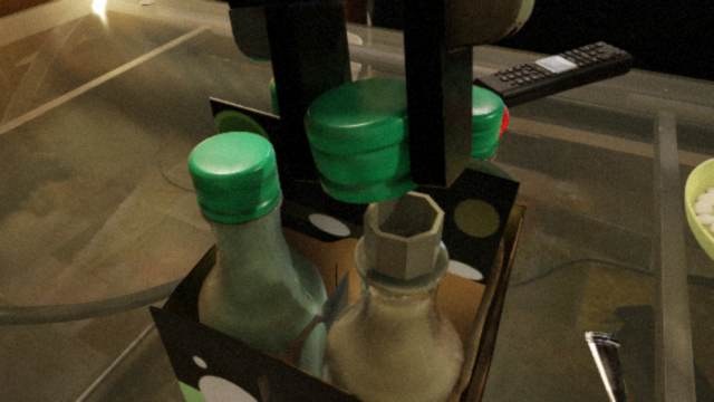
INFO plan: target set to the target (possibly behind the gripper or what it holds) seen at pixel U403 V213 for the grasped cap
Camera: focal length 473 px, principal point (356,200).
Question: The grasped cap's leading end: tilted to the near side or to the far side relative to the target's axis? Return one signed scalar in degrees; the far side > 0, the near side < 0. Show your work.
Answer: Leading end at (376,170)
10 mm back along its center line: (367,131)
If it were straight, that would be at (377,132)
The difference has a component of 1.6 px to the far side
At about 2.53 px/mm, that's 1.6 / 2.53 = 0.6 mm
Its upper end leans asin(0.6 / 10) = 3° that way, so its leading end points to the near side
Final answer: -3
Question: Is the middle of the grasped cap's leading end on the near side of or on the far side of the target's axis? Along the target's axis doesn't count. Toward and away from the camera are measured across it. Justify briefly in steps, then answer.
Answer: Leading end at (376,170), target at (403,213)
Gap along the axis ≈ 17.2 mm
Pushed straight on, it lands at (375,227)
Its miss has a component of 15.0 px to the near side
Scale that way ≈ 2.69 px/mm
Offset = 15.0 / 2.69 = 5.6 mm
Final answer: near side
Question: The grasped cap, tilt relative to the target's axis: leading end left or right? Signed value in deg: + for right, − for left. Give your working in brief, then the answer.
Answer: Leading end at (376,170)
10 mm back along its center line: (367,131)
If it were straight, that would be at (377,132)
The difference has a component of 9.6 px left
At about 4.76 px/mm, that's 9.6 / 4.76 = 2.0 mm
Its upper end leans asin(2.0 / 10) = 12° that way, so its leading end points right
Final answer: 12
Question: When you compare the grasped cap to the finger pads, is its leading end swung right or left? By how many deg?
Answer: left, 1 deg
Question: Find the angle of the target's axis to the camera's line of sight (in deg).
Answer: 49 deg
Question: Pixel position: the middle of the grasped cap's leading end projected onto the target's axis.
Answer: (407,157)
